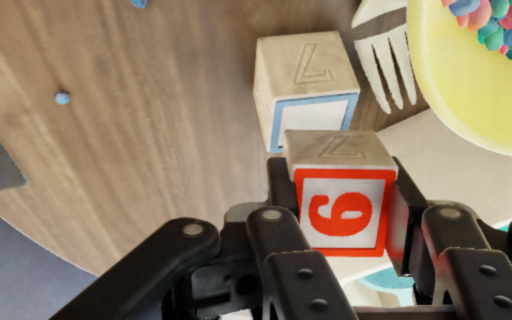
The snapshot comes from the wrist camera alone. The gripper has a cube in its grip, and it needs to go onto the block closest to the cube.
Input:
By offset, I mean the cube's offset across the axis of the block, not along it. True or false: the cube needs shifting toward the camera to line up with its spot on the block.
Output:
True
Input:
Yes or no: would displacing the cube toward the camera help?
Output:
Yes
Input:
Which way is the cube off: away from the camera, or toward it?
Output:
away
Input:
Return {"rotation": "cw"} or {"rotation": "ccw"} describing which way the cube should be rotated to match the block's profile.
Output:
{"rotation": "ccw"}
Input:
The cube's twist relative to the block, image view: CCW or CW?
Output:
CW
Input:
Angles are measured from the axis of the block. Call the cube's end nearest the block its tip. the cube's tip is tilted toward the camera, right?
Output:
no
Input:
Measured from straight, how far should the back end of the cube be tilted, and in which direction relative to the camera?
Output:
33.6°, away from the camera
